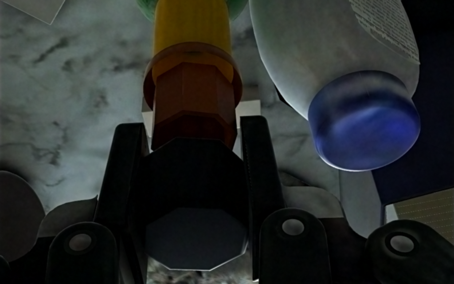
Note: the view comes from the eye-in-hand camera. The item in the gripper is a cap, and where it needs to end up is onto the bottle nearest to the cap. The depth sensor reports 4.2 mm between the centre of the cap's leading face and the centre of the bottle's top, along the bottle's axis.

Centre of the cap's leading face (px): (193, 171)
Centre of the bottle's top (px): (193, 141)
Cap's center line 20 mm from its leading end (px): (194, 235)
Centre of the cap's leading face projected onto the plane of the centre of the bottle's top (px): (192, 159)
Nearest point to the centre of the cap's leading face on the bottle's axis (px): (194, 154)
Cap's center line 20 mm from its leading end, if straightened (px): (194, 239)
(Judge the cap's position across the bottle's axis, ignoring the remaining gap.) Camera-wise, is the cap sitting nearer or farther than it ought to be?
farther
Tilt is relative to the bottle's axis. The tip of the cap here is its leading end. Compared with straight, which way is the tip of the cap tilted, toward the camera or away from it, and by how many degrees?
Away from the camera, 4.4°
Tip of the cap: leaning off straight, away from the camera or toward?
Away
